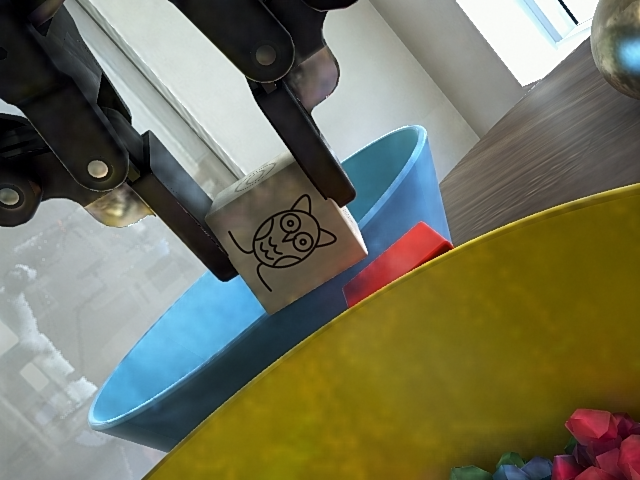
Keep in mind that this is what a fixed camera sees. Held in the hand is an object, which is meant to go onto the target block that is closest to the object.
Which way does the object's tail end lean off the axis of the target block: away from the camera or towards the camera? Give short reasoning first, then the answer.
If it were straight, the object would be seen about 78° from end-on
It's seen about 73° from end-on
Its tail end leans 78 - 73 = 5° towards the camera, so its lower end points away from the camera
Answer: towards

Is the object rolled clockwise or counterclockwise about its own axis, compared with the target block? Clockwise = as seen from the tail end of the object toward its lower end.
clockwise

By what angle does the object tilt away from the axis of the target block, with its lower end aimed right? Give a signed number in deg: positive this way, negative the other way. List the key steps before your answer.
Lower end at (316, 268)
20 mm back along its center line: (276, 207)
If it were straight, that would be at (267, 213)
The difference has a component of 10.5 px right
At about 3.79 px/mm, that's 10.5 / 3.79 = 2.8 mm
Its tail end leans asin(2.8 / 20) = 8° that way, so its lower end points left
Answer: -8

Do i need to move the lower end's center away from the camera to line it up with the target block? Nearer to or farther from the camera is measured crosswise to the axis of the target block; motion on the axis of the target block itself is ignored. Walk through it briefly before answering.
Lower end at (316, 268), target block at (388, 266)
Gap along the axis ≈ 8.4 mm
Pushed straight on, it lands at (337, 290)
Its miss has a component of 16.0 px away from the camera
Scale that way ≈ 1.01 px/mm
Offset = 16.0 / 1.01 = 15.8 mm
Answer: no
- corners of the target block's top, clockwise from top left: (340, 288), (421, 218), (447, 239), (350, 321)
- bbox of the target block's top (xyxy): [340, 218, 447, 321]
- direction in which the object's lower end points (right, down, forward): [0.54, 0.80, 0.26]
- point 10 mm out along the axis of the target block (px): (362, 236)
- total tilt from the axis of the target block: 9°
